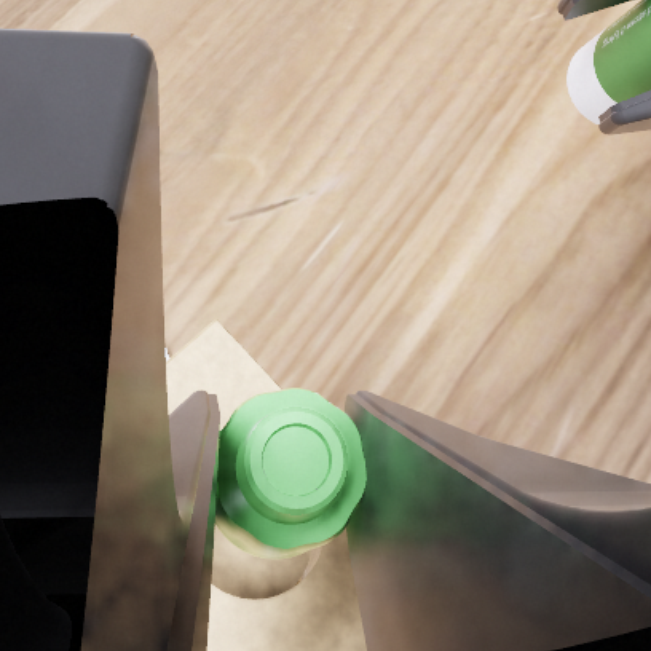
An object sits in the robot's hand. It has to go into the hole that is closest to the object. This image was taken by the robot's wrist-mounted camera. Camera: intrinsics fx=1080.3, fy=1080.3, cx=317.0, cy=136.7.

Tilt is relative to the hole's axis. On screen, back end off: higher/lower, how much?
Lower, 5°

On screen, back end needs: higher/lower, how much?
Higher, 5°

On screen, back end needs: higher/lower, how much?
Higher, 5°
